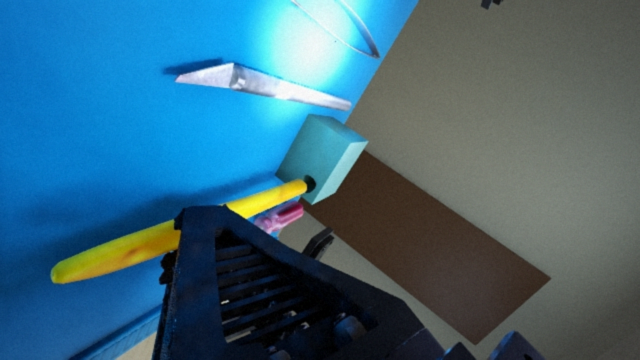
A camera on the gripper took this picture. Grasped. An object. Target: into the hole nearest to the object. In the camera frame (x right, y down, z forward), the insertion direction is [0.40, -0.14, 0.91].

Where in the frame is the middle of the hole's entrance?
[307, 184]
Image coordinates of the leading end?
[302, 185]
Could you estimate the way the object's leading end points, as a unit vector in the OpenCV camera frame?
[0.54, -0.21, 0.82]
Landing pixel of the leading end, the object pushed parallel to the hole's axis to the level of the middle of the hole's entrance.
[307, 183]
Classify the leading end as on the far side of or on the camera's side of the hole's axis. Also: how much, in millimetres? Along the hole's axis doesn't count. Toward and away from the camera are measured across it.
Camera's side, 0.2 mm
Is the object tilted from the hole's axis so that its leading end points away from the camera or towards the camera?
Towards
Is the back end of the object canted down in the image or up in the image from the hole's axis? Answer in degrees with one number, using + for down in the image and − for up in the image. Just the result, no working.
+1
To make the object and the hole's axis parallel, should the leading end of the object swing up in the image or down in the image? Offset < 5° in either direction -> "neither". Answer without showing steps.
neither
